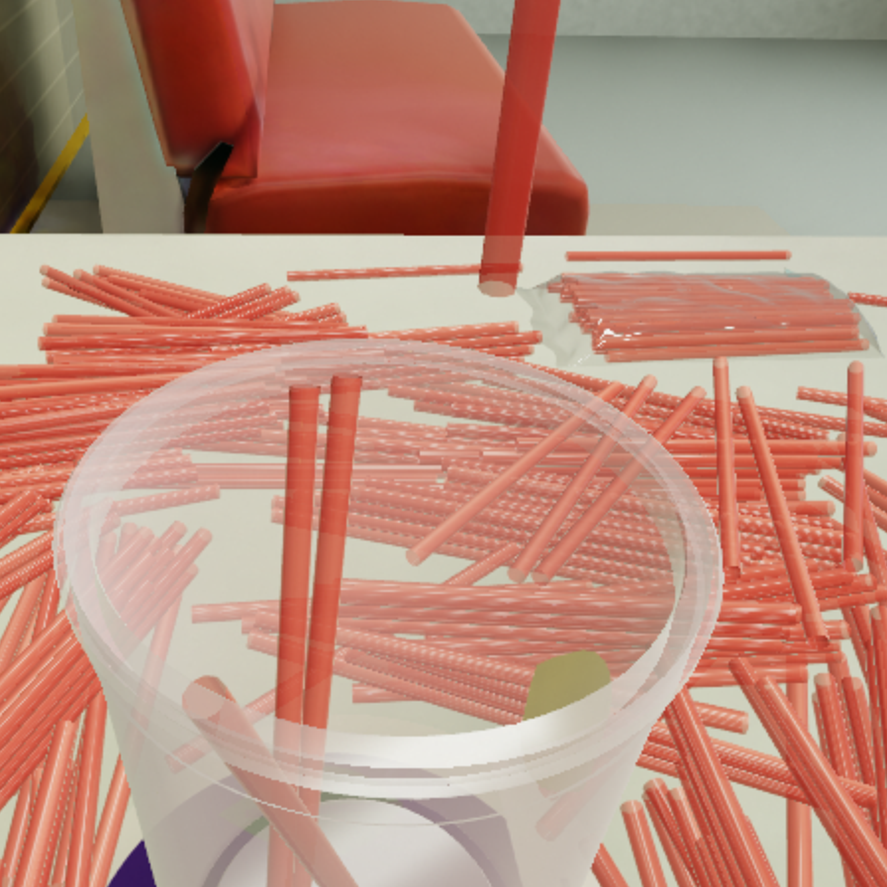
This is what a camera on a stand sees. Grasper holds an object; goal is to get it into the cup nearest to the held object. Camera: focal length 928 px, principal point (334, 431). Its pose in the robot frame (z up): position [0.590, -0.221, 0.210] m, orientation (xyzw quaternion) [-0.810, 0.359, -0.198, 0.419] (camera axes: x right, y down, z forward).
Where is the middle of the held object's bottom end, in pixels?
(496, 289)

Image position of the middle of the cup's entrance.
(385, 493)

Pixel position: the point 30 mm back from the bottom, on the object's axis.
(526, 76)

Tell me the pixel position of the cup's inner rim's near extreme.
(345, 732)

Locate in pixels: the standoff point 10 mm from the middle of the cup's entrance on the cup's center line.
(389, 436)

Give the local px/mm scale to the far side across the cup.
4.3

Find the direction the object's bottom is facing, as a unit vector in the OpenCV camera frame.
[-0.03, 0.82, 0.58]

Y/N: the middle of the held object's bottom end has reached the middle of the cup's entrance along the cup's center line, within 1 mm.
No

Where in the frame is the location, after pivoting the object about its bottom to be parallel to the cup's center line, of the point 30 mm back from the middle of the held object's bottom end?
(524, 76)

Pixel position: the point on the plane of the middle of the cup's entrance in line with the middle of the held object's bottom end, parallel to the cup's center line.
(478, 423)

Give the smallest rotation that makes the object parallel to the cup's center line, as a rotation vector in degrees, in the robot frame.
[-1, 0, 0]

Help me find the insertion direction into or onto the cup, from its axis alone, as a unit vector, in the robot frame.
[0.00, 0.00, -1.00]

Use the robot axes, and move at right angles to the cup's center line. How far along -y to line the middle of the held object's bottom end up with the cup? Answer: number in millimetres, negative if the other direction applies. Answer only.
0.3

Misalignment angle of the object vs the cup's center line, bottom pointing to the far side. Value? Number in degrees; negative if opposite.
0.4

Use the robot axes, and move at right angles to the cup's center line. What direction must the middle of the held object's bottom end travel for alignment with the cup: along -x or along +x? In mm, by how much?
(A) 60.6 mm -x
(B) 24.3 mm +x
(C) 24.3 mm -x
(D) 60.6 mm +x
C

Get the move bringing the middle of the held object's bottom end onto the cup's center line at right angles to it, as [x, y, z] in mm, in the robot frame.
[-24.3, -0.3, 0.0]

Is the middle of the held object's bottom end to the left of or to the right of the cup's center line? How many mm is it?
Right, 13.0 mm

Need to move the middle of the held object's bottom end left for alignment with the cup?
Yes

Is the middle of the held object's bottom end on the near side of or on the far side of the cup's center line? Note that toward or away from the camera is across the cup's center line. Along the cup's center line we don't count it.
Far side
